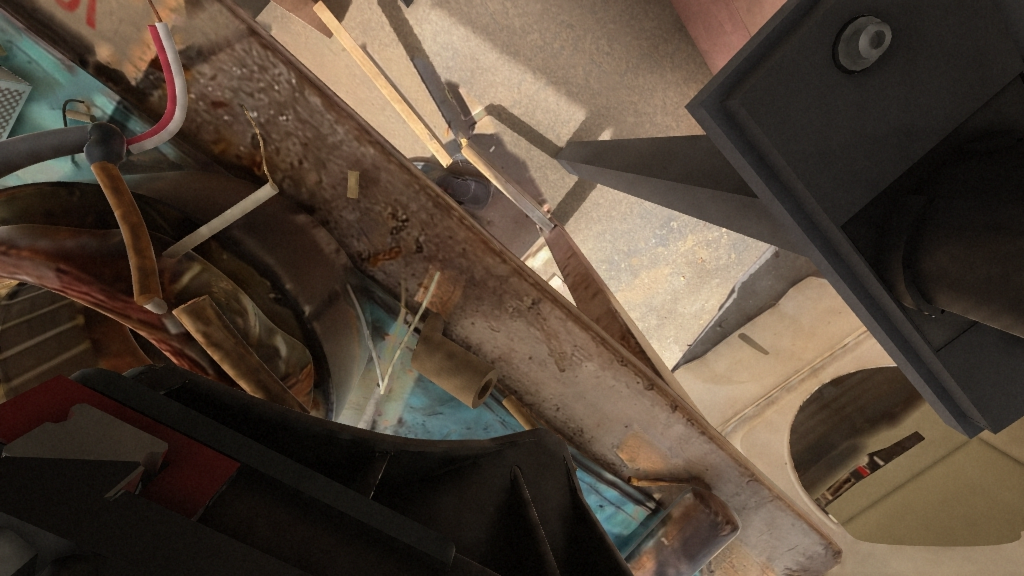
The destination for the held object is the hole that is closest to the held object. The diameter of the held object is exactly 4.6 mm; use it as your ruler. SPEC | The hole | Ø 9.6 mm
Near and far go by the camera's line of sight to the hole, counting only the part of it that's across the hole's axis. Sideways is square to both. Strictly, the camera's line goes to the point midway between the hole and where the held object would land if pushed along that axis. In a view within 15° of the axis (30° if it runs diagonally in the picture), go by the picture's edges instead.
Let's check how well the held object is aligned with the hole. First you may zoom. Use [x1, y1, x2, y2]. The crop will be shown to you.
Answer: [460, 360, 570, 470]
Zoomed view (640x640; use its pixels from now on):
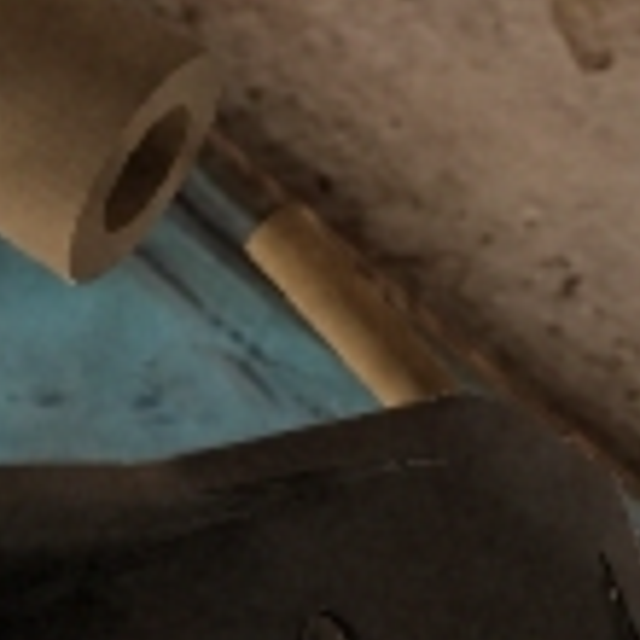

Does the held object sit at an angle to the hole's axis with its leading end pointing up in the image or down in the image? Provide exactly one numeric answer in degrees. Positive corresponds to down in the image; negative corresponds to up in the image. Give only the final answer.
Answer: -15

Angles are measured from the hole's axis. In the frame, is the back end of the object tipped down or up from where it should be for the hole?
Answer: down

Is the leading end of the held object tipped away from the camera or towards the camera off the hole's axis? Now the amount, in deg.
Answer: Away, 2 deg

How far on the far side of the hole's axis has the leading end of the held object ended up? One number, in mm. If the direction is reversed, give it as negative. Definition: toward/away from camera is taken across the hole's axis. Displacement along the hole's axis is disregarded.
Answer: +8.3

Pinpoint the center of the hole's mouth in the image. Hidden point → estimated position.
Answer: [147, 168]

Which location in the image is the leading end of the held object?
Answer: [271, 227]

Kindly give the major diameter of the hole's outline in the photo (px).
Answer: 149 px

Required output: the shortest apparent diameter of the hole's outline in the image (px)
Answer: 43 px

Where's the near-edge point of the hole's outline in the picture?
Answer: [128, 156]

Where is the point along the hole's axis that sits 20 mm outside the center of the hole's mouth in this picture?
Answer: [406, 336]

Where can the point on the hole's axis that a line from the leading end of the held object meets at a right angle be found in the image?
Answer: [235, 226]

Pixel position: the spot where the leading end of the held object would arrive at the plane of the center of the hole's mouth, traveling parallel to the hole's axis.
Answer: [187, 173]
